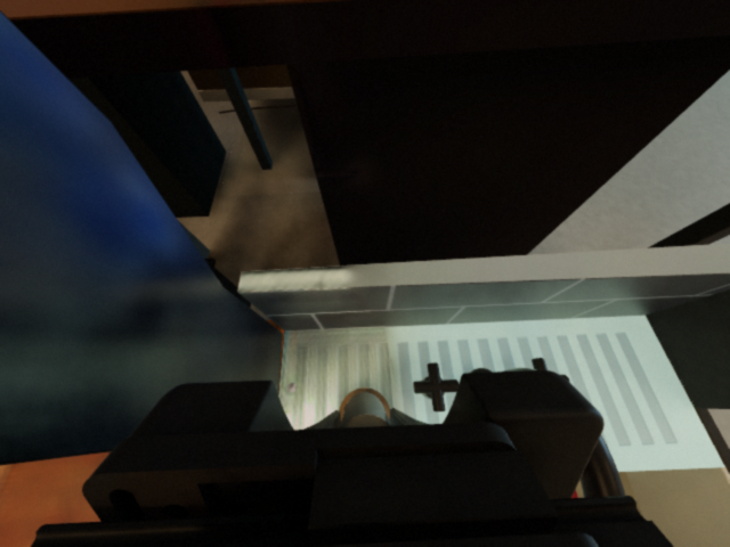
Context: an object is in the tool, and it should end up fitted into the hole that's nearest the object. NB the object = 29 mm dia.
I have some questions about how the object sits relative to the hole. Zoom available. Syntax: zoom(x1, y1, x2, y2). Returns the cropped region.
zoom(290, 350, 410, 470)
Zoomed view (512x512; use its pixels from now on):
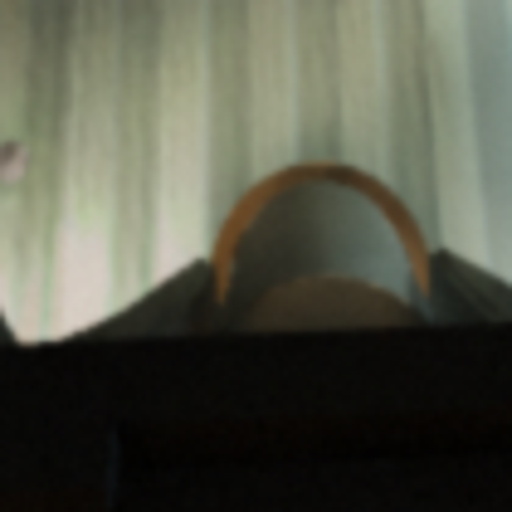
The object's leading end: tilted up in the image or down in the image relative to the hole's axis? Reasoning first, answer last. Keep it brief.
Leading end at [319, 271]
30 mm back along its center line: [322, 309]
If it were straight, that would be at [317, 280]
The difference has a component of 28.6 px down in the image
At about 7.64 px/mm, that's 28.6 / 7.64 = 3.7 mm
Its back end leans asin(3.7 / 30) = 7° that way, so its leading end points up in the image
=> up
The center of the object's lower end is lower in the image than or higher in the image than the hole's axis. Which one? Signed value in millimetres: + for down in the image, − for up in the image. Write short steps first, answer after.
Leading end at [319, 271], hole at [320, 286]
Gap along the axis ≈ 5.2 mm
Pushed straight in, it lands at [320, 270]
Its miss has a component of 15.9 px up in the image
Scale that way ≈ 6.38 px/mm
Offset = 15.9 / 6.38 = 2.5 mm
=> -2.5
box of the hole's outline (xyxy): [228, 184, 410, 393]
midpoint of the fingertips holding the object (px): [313, 283]
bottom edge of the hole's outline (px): [320, 395]
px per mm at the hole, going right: 5.6
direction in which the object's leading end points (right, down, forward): [-0.01, 0.32, 0.95]
